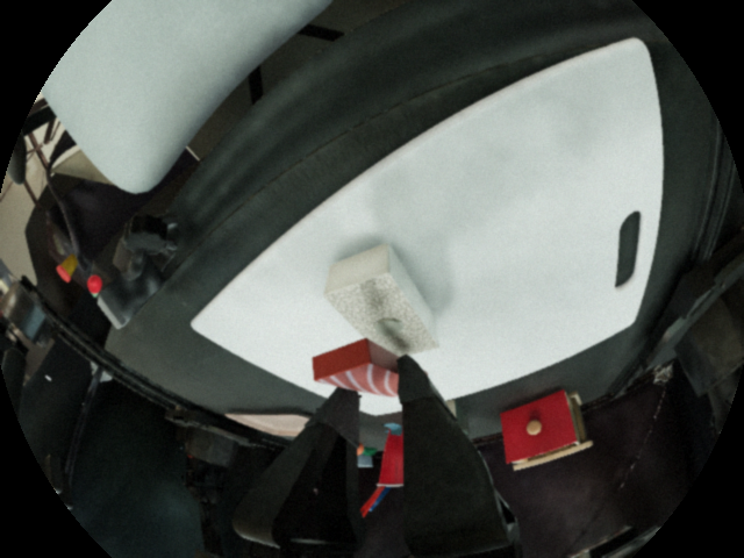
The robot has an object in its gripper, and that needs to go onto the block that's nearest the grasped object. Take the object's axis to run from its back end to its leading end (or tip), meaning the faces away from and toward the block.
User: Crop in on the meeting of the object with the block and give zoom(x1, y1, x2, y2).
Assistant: zoom(300, 280, 460, 440)
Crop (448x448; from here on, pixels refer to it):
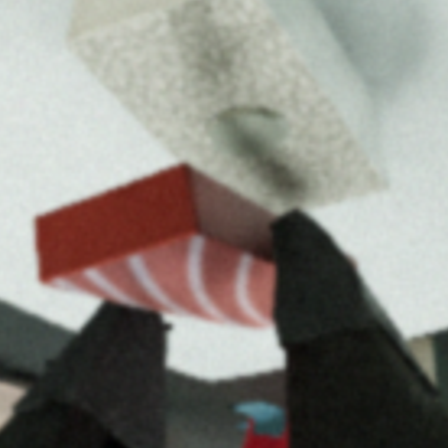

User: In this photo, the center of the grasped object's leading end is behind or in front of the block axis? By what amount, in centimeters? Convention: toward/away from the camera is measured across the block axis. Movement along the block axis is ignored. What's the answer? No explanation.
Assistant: Behind, 0.1 cm

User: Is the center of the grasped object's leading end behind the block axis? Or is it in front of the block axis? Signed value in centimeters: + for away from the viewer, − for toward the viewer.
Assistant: 0.1

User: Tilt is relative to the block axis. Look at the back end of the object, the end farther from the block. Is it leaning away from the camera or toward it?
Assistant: Away

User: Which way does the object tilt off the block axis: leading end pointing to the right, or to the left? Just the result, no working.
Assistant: Left

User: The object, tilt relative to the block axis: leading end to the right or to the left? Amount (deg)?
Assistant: Left, 12°

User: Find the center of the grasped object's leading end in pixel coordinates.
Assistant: (227, 244)

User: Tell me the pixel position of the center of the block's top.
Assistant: (247, 137)

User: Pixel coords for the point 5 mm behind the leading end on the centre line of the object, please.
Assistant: (233, 272)

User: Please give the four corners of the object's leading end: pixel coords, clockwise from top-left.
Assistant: (27, 217), (185, 159), (355, 255), (251, 290)

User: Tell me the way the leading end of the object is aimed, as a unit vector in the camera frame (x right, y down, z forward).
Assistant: [-0.18, -0.79, 0.58]

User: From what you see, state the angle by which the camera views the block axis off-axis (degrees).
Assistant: 56°

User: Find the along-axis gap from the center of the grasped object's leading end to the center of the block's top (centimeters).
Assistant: 2.2 cm

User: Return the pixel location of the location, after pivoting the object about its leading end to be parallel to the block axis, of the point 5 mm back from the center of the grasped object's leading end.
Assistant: (227, 271)

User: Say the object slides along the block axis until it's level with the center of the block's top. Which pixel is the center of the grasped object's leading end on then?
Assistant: (228, 140)

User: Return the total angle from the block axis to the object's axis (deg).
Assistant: 15°
